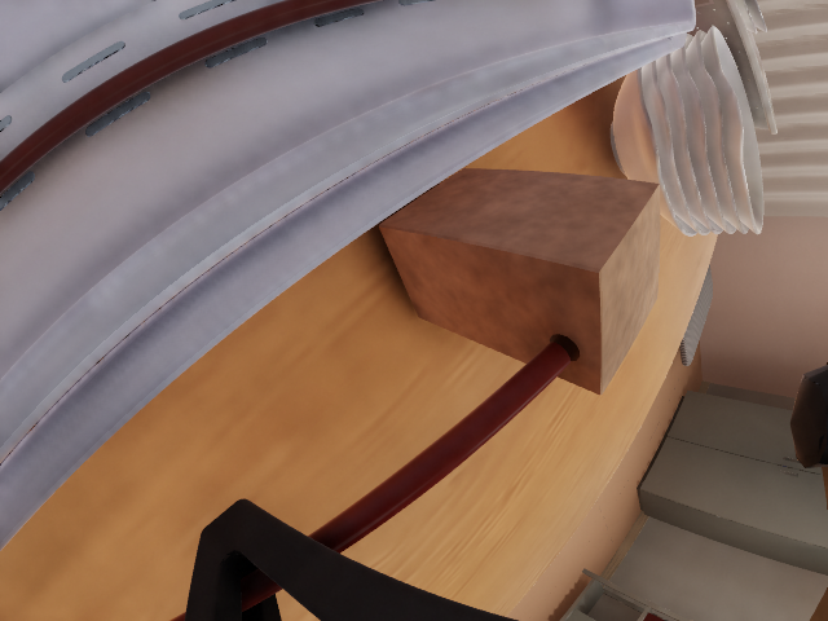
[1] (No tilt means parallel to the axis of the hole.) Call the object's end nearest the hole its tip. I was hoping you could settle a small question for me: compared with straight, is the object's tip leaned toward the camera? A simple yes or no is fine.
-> Yes
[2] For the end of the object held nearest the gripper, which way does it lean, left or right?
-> left
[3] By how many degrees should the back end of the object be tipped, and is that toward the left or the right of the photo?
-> 8°, toward the right.
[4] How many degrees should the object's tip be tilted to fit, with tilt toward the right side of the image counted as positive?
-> -8°
